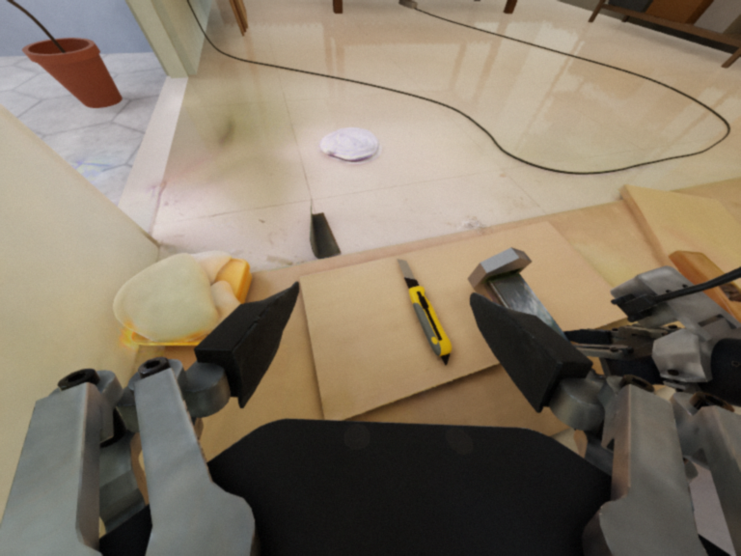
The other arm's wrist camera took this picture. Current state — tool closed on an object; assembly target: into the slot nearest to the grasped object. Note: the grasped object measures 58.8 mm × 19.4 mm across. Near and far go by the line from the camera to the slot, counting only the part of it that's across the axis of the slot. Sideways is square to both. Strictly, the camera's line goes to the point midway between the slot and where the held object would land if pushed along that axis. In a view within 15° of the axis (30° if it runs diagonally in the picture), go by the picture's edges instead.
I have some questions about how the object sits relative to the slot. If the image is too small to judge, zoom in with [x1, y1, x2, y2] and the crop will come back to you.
[450, 250, 550, 350]
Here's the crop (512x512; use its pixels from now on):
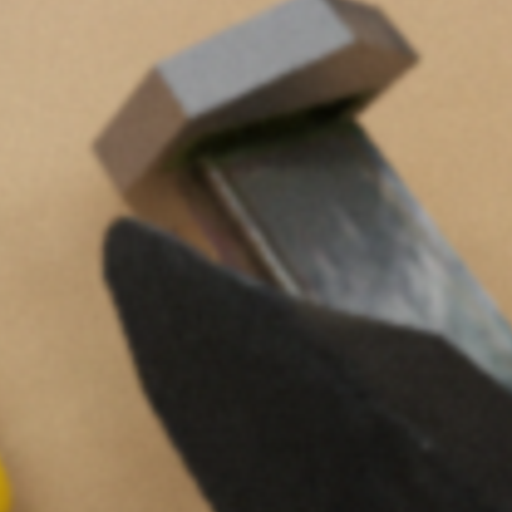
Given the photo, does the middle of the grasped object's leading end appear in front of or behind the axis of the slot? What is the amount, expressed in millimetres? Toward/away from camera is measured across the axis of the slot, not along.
Unclear from this view: somewhere between 5.0 mm in front and 17.0 mm behind. A closer look or another angle would help.
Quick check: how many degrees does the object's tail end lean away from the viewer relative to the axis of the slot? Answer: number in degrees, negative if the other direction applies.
1.0
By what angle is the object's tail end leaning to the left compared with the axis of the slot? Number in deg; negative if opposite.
0.3
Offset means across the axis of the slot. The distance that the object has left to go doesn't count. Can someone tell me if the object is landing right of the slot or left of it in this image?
It's landing left of it.
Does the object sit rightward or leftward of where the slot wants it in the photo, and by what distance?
Leftward, 4.0 mm
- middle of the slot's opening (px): (267, 131)
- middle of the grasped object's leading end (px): (261, 147)
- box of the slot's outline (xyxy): [170, 93, 364, 169]
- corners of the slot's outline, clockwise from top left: (201, 135), (364, 93), (327, 127), (170, 169)
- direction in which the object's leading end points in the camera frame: [-0.30, -0.83, 0.48]
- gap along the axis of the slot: 2.0 mm
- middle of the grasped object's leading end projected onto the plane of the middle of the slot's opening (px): (257, 142)
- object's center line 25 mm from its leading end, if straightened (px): (307, 213)
